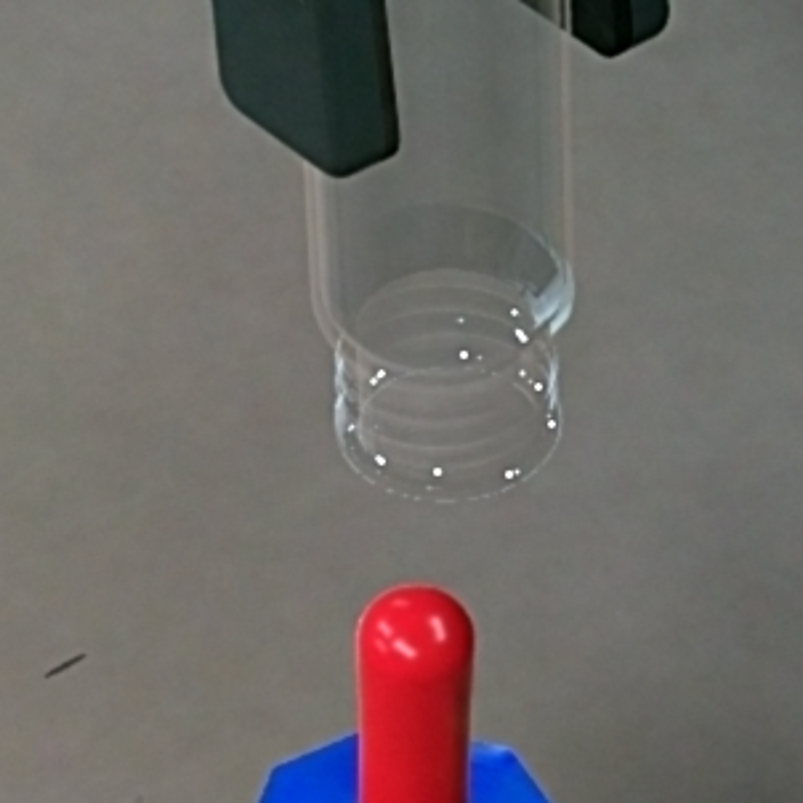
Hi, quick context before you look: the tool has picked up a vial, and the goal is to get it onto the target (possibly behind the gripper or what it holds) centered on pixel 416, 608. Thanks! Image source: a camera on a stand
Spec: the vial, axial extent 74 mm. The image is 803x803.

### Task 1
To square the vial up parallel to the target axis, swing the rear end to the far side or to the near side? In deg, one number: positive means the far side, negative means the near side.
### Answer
-6
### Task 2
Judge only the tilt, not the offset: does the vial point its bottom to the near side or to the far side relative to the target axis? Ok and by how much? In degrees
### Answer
6° to the near side
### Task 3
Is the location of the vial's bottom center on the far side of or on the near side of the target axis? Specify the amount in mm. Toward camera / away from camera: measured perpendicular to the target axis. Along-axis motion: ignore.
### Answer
5.4 mm to the near side
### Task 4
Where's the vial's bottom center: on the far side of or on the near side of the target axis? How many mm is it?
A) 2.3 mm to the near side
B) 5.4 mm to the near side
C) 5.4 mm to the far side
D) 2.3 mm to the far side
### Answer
B
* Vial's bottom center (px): (448, 430)
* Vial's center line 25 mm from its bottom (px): (441, 243)
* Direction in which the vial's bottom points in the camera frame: [0.07, 0.74, 0.67]
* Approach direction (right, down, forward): [0.03, 0.66, 0.75]
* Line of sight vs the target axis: 41°
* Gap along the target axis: 34.4 mm
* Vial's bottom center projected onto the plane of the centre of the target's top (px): (445, 647)
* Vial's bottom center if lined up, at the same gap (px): (418, 391)
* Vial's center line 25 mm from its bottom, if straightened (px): (451, 262)
